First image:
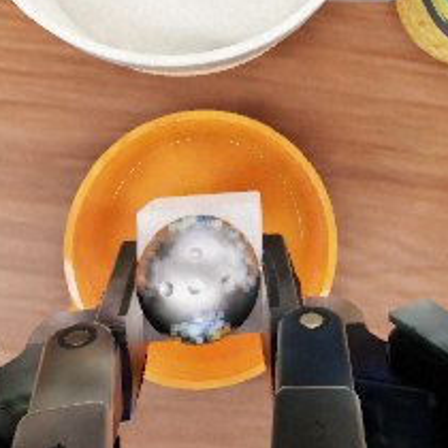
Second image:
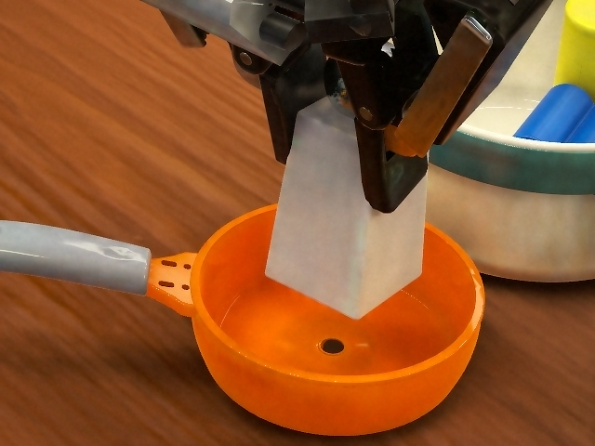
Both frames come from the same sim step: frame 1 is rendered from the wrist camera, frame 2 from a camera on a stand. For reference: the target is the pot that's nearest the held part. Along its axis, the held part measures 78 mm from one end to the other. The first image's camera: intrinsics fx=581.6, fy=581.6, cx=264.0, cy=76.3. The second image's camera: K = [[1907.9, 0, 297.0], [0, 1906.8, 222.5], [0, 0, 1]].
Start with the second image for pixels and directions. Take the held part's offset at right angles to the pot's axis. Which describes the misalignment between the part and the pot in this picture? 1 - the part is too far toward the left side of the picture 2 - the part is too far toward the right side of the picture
2

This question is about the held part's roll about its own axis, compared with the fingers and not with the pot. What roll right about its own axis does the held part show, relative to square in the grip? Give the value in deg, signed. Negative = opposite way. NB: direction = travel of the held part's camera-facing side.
1

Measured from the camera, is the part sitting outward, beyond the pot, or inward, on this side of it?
Inward

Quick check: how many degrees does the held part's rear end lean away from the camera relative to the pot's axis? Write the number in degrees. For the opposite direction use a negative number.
5

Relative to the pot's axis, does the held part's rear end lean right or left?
right

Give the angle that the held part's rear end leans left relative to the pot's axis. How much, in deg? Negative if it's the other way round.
-2
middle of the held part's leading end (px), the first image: (209, 249)
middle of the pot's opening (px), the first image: (203, 246)
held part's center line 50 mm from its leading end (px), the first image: (202, 268)
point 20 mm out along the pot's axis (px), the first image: (201, 258)
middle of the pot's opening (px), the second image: (337, 285)
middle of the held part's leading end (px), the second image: (343, 276)
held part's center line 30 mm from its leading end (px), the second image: (354, 191)
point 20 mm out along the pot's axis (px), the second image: (341, 232)
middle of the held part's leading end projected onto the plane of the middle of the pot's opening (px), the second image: (342, 288)
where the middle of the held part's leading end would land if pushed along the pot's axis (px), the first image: (209, 247)

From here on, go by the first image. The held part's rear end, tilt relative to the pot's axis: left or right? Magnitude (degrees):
left, 1°

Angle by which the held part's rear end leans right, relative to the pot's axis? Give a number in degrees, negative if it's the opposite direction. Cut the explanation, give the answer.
-1
